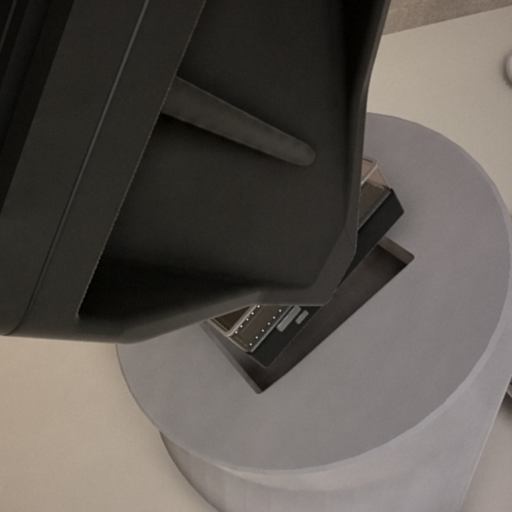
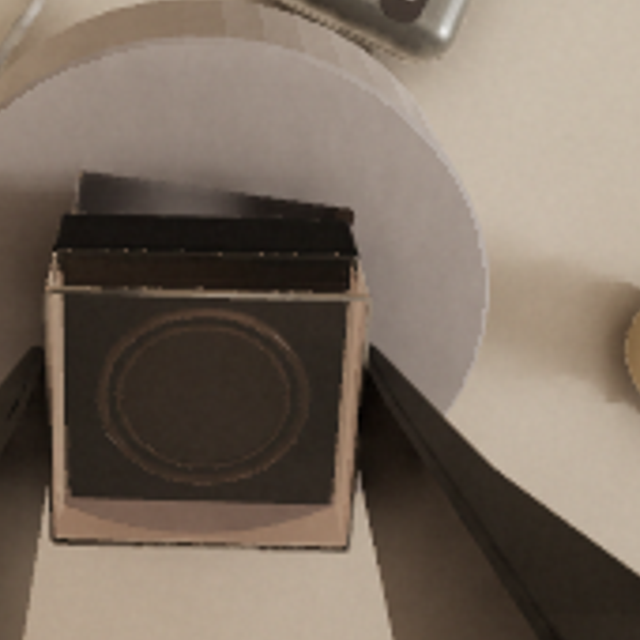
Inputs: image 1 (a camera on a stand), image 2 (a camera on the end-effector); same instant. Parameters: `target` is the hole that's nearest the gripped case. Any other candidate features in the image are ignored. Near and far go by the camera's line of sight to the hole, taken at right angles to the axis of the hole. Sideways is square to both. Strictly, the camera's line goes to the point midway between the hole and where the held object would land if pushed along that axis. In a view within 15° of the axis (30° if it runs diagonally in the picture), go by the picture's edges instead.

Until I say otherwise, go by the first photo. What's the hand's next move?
Turn the gripped case 7.6° clockwise, as seen from its tail end. Shift the gripped case 2.2 mm left. Then guide it straight in.
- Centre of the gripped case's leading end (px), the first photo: (263, 247)
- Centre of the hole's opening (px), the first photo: (271, 271)
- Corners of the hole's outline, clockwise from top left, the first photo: (162, 281), (282, 166), (418, 257), (259, 397)
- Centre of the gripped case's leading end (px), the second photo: (201, 334)
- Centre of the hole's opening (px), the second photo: (197, 308)
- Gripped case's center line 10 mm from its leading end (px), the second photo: (202, 383)
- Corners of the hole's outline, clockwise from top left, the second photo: (79, 170), (358, 209), (306, 434), (47, 399)
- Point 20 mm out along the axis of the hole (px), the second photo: (199, 401)
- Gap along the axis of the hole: 9.0 mm
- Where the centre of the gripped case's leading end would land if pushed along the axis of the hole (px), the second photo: (200, 296)
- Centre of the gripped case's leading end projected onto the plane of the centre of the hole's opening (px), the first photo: (279, 265)

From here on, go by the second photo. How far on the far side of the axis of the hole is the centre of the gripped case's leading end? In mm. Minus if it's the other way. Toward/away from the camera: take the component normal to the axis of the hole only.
-2.2
